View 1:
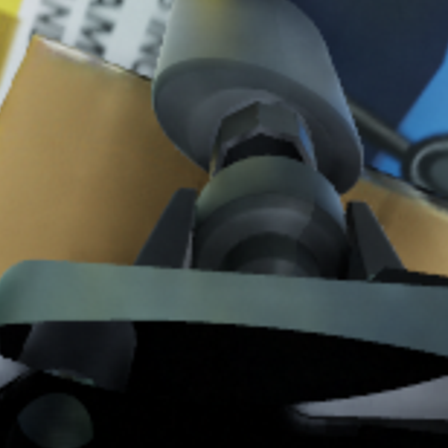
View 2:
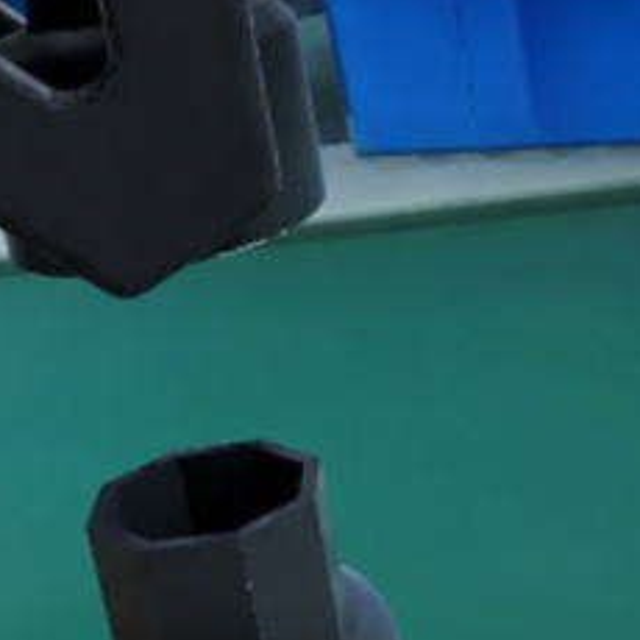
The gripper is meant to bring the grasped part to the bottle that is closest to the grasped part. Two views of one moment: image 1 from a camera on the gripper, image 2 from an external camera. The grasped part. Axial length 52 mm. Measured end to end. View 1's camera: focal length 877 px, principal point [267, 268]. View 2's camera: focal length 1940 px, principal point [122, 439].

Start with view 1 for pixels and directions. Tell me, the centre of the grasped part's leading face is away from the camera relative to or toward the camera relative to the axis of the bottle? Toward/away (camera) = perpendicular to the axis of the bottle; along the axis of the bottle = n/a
Toward
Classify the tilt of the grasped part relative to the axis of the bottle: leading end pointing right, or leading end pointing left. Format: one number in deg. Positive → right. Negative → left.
+2
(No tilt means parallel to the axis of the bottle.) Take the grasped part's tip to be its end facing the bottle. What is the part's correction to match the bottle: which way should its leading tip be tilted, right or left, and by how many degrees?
Left, 2 degrees
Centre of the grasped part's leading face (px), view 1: [268, 224]
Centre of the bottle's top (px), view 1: [263, 176]
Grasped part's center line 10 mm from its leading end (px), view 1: [269, 252]
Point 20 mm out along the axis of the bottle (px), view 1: [267, 223]
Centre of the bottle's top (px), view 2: [203, 492]
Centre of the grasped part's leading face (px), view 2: [167, 226]
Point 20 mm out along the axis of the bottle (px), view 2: [157, 271]
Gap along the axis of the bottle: 23.5 mm
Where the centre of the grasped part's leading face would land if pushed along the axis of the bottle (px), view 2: [221, 487]
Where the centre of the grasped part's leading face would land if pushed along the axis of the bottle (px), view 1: [264, 169]
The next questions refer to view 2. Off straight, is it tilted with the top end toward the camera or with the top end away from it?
Top away
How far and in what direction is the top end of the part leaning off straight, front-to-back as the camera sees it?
2° away from the camera
